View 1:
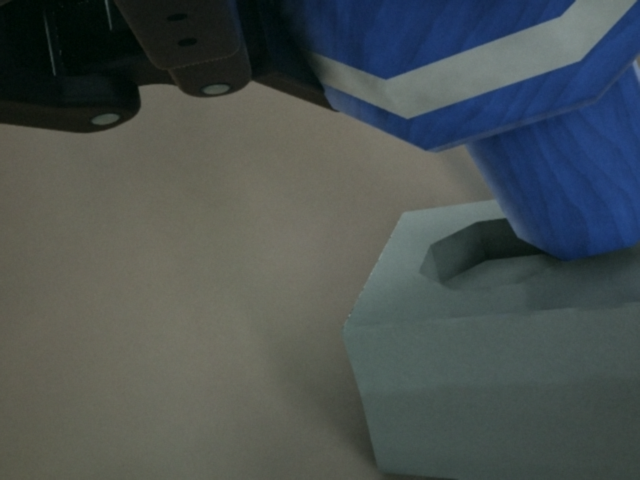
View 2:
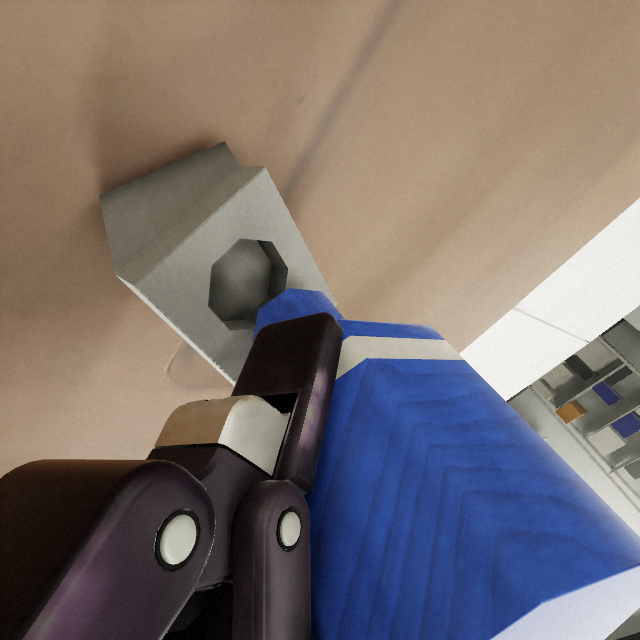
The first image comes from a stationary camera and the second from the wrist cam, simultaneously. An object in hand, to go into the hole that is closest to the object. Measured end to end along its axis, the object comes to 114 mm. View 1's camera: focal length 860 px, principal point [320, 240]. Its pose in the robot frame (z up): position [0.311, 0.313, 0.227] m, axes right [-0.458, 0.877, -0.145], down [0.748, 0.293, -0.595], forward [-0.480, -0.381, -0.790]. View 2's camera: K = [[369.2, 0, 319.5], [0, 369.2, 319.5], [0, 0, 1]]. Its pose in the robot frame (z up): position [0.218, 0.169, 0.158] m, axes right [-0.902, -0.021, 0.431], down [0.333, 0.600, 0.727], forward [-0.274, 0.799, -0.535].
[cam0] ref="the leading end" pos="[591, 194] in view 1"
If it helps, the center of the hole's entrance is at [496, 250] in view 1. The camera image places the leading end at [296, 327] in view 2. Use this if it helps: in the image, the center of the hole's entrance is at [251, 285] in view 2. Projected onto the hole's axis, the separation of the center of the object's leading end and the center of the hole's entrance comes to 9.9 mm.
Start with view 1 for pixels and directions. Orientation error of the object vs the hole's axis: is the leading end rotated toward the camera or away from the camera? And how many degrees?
Away, 23°
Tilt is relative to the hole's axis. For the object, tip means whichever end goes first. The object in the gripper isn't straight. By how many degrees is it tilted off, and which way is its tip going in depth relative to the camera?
23°, tip away from the camera
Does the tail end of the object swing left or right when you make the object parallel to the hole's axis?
Right
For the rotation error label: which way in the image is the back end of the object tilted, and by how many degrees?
Left, 11°
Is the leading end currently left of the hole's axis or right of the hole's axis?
Right
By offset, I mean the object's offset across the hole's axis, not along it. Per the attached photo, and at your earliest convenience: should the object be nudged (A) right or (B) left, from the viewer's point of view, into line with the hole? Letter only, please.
B
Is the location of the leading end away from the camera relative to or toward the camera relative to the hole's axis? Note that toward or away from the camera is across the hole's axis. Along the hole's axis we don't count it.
Toward
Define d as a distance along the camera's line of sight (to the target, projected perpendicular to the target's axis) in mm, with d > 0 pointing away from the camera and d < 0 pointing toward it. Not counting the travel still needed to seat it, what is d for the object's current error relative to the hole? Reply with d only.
-2
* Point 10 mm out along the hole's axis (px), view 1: [487, 211]
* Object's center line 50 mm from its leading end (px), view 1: [511, 21]
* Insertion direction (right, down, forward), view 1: [0.28, 0.89, 0.37]
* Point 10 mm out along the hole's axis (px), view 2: [267, 292]
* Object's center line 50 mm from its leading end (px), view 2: [343, 410]
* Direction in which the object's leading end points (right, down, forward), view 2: [-0.33, -0.48, 0.81]
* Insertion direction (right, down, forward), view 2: [-0.70, -0.29, 0.65]
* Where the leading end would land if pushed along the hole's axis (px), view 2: [280, 320]
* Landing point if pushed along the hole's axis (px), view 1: [599, 234]
